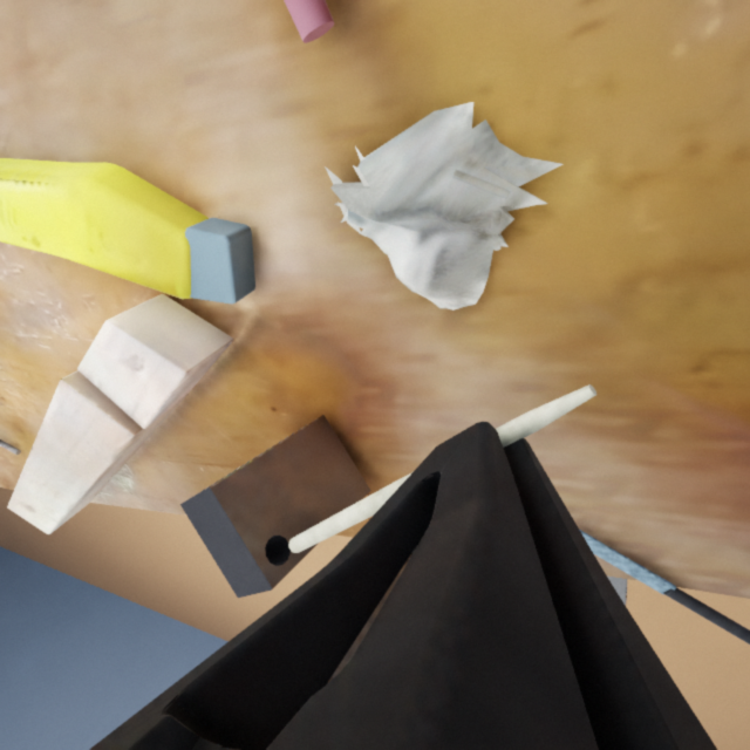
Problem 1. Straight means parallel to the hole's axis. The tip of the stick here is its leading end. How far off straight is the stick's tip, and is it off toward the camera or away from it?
3°, away from the camera
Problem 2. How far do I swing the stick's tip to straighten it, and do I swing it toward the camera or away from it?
3°, toward the camera
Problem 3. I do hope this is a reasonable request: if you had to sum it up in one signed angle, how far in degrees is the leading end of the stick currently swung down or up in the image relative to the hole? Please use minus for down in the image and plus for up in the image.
-5°
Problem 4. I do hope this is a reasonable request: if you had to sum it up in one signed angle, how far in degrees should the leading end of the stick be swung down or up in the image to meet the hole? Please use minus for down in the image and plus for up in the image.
+5°
